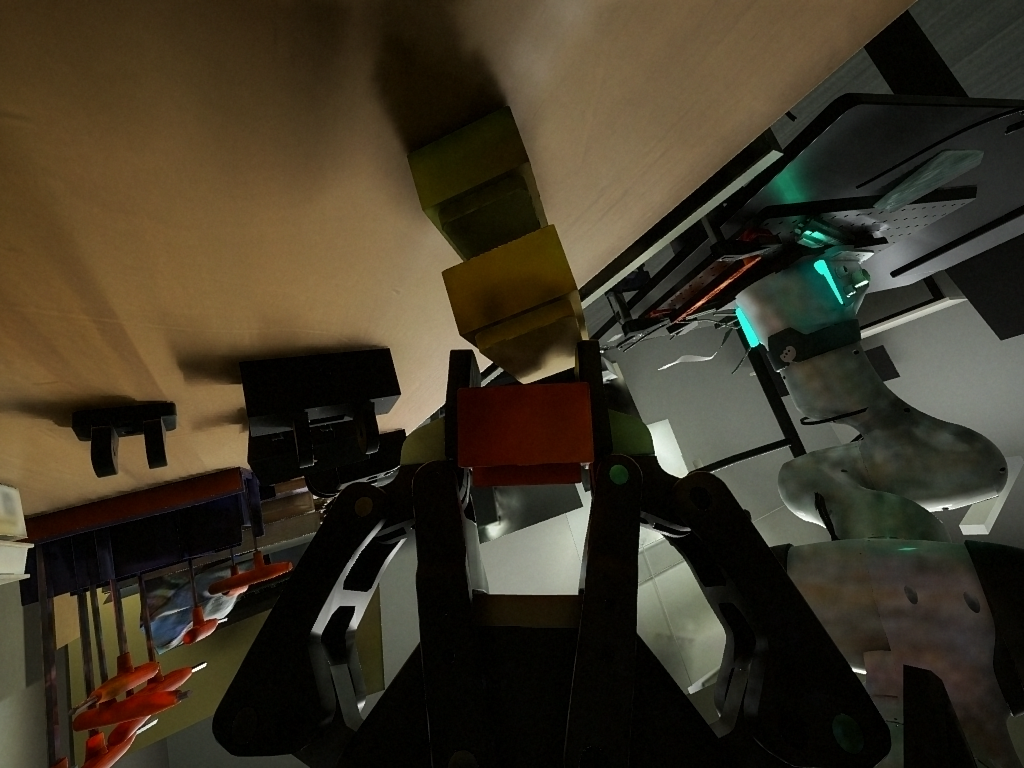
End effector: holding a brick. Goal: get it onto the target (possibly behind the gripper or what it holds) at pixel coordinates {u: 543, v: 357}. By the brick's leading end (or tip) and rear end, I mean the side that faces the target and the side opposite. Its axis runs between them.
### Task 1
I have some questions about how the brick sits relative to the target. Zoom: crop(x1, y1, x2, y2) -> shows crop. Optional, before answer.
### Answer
crop(270, 230, 630, 590)
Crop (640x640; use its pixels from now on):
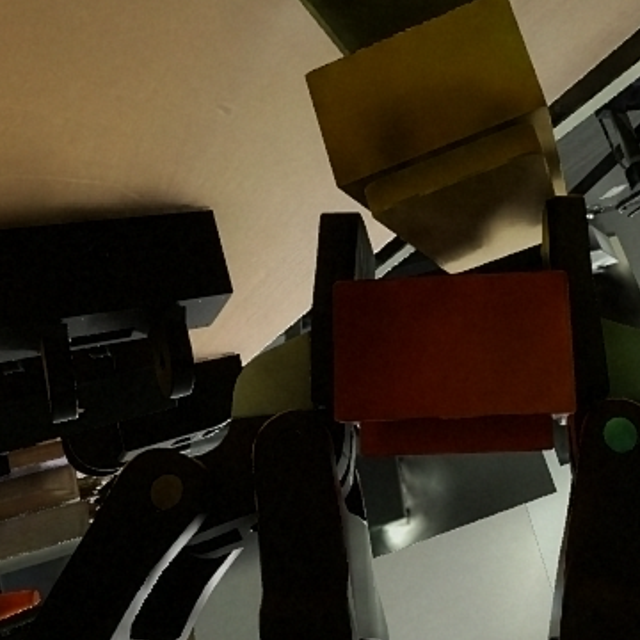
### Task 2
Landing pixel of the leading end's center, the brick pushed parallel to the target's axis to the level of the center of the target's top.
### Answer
(434, 245)
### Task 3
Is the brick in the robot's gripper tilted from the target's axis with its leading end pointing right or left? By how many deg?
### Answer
Right, 15 degrees
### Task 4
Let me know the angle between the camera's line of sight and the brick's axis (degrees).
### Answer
80 degrees
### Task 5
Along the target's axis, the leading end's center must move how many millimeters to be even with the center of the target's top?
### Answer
13 mm
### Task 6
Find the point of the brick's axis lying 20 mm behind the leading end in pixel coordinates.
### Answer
(460, 428)
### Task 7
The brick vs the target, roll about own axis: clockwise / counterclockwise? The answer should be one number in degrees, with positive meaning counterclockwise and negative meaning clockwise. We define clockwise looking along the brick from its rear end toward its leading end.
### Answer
-11
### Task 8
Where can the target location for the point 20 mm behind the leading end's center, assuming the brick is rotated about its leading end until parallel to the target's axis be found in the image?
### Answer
(491, 423)
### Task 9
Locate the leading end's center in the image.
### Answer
(456, 314)
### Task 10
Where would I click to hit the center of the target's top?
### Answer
(486, 226)
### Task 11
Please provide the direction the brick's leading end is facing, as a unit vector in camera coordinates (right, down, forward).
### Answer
[-0.03, -0.97, 0.22]
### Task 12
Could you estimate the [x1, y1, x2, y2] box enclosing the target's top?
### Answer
[365, 147, 568, 276]
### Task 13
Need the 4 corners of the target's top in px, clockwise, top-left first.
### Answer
(365, 216), (544, 147), (568, 233), (450, 276)
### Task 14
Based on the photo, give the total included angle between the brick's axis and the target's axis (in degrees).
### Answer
15 degrees
